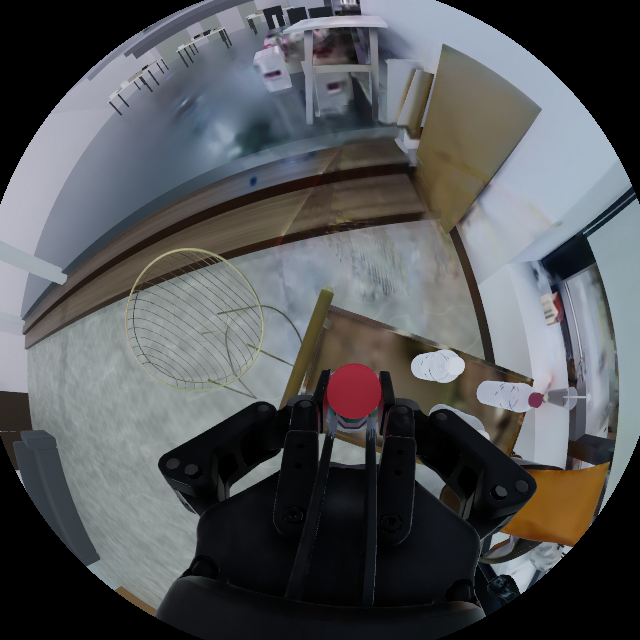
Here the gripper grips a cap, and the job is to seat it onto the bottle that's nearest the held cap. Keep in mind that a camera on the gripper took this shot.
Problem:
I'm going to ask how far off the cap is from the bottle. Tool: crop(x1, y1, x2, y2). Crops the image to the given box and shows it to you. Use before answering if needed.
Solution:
crop(250, 330, 410, 490)
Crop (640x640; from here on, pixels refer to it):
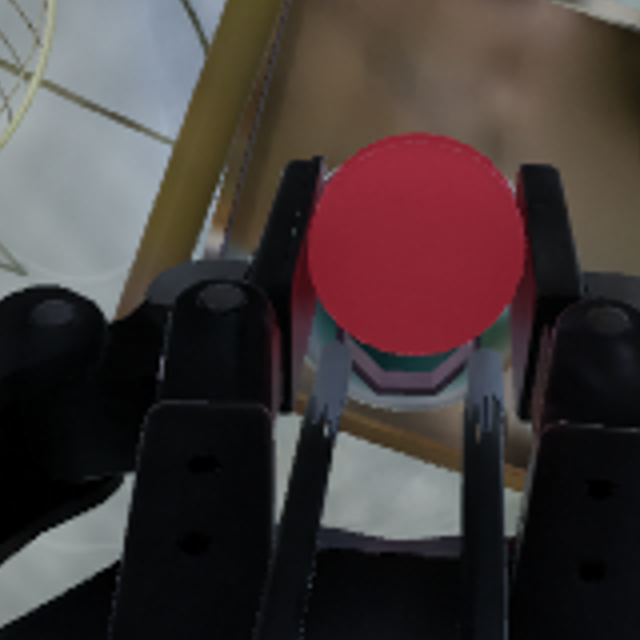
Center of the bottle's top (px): (409, 326)
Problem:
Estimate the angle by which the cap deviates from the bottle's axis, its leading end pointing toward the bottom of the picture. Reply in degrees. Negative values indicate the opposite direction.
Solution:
0.3
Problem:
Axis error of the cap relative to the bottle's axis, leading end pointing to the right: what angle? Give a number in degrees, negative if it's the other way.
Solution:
-0.6
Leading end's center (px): (417, 236)
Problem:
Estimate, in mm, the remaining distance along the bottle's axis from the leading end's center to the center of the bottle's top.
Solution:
Unclear from nearly end-on: roughly 0 to 13 mm. A side view would settle it.
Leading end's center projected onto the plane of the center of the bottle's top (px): (417, 232)
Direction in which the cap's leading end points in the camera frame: [0.15, 0.20, 0.97]
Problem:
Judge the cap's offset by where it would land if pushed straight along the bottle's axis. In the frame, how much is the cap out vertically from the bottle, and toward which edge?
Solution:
16 mm, toward the top edge
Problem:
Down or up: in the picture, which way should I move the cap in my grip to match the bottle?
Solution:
down
